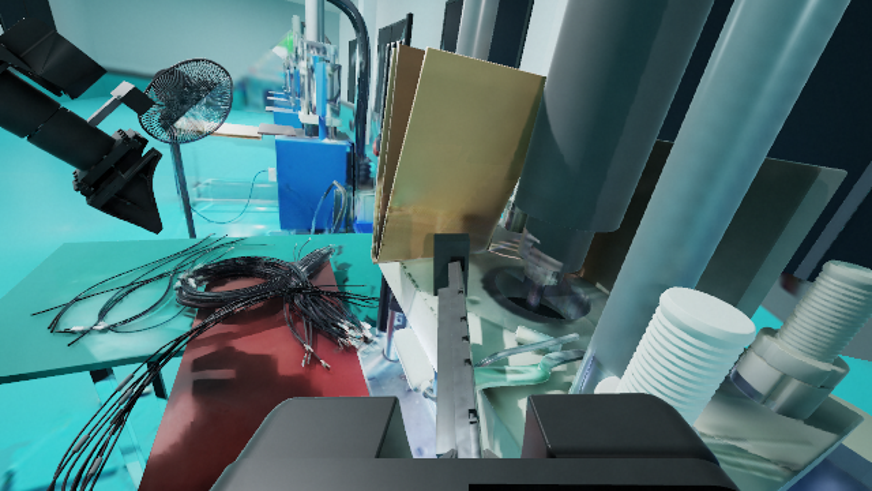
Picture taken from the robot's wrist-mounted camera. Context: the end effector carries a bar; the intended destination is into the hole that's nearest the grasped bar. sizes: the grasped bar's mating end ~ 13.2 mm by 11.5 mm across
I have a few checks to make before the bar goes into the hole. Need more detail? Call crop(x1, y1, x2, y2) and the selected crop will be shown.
crop(380, 190, 520, 330)
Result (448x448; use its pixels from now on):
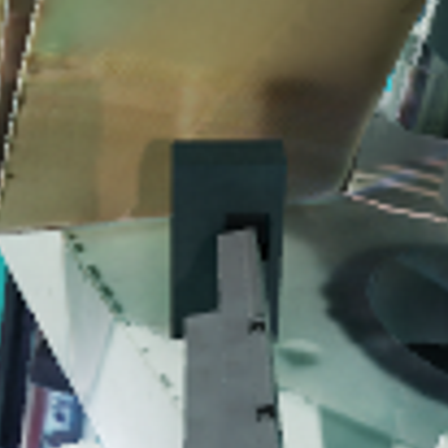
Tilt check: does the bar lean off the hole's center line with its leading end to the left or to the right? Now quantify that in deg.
Right, 1 degree
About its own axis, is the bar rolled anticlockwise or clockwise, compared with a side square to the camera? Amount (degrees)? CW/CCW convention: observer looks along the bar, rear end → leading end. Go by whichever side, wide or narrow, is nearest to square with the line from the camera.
Unclear from this view: probably between 1 degree clockwise and 27 degrees anticlockwise. A closer look or another angle would help.
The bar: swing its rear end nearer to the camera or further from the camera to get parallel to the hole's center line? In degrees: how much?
Nearer, 1 degree
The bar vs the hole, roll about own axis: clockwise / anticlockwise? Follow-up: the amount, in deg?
Can't tell exactly from this view: somewhere between 4 degrees clockwise and 24 degrees anticlockwise. A closer look or another angle would help.
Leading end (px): (239, 249)
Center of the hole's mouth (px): (246, 237)
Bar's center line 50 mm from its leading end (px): (247, 341)
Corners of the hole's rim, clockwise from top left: (224, 214), (270, 214), (268, 259), (223, 259)
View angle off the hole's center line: 28 degrees
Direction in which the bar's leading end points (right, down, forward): [0.01, -0.42, 0.91]
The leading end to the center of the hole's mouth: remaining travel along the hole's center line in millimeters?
Can't tell exactly at this size: about 0 to 30 mm. A closer look would settle it.
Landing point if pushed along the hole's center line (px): (237, 230)
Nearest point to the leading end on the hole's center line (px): (249, 256)
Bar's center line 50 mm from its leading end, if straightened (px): (249, 339)
